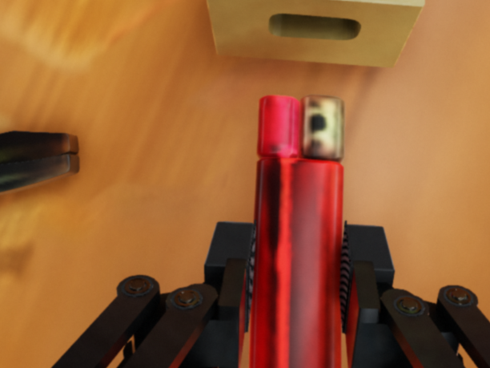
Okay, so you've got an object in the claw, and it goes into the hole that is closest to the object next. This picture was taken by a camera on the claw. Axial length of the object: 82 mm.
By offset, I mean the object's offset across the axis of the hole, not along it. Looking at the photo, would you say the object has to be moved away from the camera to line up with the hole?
No
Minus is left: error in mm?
-2 mm
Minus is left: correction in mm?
2 mm
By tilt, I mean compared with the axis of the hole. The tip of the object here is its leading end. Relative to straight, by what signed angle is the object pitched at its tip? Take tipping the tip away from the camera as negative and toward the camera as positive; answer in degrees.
+5°
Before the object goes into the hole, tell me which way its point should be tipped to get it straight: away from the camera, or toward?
Away
